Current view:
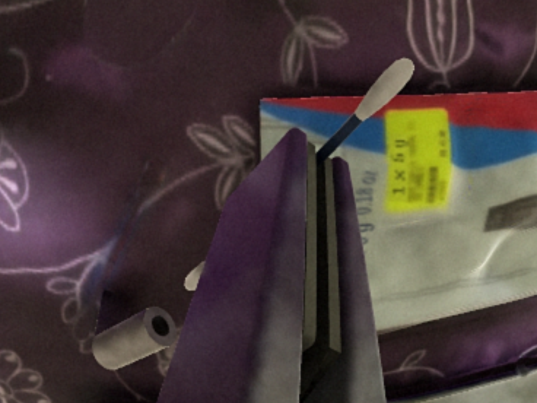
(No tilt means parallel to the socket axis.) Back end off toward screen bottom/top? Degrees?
Toward screen top, 9.0°
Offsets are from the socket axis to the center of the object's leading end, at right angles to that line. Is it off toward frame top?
Yes
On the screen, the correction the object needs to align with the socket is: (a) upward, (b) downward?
(b) downward
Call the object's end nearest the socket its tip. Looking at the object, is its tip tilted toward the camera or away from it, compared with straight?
away
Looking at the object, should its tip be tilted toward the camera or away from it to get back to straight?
toward
